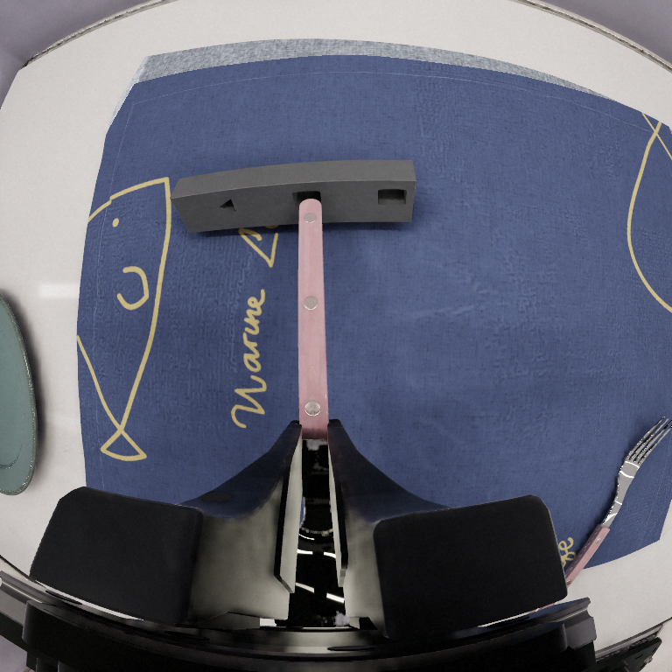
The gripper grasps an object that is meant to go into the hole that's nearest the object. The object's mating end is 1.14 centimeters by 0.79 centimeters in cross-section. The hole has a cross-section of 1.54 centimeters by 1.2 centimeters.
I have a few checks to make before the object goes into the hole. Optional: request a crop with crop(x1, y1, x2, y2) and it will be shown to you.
crop(250, 160, 370, 280)
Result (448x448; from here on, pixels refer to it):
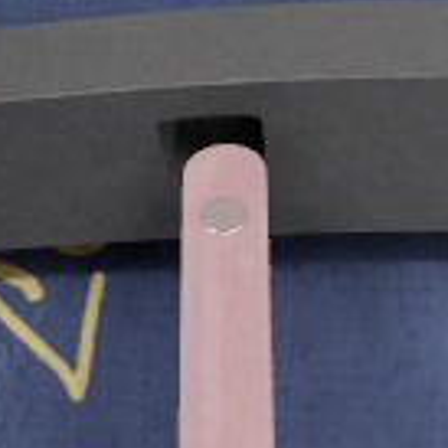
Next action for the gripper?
Swing the object's back end 6° left and 7° to the near side, pivoting on its leading end. Twist it 6° counterclockwise, as seen from its back end. Shift the object 2.1 mm left and 6.4 mm to the far side. Then push it straight in.
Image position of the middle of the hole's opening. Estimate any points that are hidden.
(213, 146)
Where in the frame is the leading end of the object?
(225, 158)
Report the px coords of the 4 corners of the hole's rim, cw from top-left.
(154, 119), (260, 113), (269, 172), (168, 177)
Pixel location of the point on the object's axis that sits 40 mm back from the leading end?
(226, 405)
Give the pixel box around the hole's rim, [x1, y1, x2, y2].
[154, 113, 269, 177]
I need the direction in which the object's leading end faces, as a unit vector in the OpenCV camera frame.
[-0.04, -0.95, 0.31]
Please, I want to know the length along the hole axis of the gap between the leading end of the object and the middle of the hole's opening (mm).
9.4 mm
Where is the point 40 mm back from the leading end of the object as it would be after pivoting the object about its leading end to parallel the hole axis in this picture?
(197, 381)
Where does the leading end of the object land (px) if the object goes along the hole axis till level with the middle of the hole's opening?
(231, 116)
